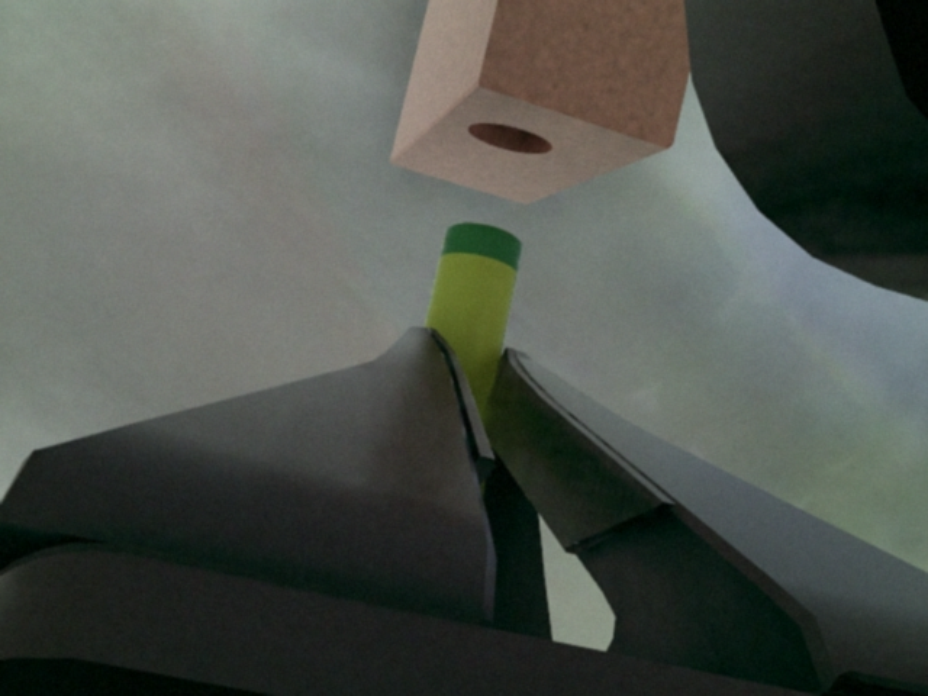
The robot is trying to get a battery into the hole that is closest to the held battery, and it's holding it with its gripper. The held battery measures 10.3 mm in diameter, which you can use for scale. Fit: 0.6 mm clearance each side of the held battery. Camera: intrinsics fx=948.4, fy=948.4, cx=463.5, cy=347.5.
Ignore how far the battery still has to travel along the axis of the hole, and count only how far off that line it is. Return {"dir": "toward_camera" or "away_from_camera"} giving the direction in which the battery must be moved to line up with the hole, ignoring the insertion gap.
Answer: {"dir": "away_from_camera"}

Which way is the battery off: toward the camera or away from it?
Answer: Toward the camera, 1.8 mm.

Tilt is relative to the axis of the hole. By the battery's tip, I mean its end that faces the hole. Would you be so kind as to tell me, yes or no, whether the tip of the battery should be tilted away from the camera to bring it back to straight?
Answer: No
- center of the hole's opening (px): (510, 138)
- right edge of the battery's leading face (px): (524, 237)
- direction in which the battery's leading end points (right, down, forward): [0.20, -0.95, 0.22]
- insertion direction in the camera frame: [0.23, -0.97, 0.05]
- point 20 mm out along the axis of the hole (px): (475, 285)
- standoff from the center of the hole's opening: 12.7 mm
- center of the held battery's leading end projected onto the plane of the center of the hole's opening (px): (508, 134)
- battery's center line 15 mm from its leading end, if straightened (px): (459, 341)
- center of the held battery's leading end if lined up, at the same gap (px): (487, 231)
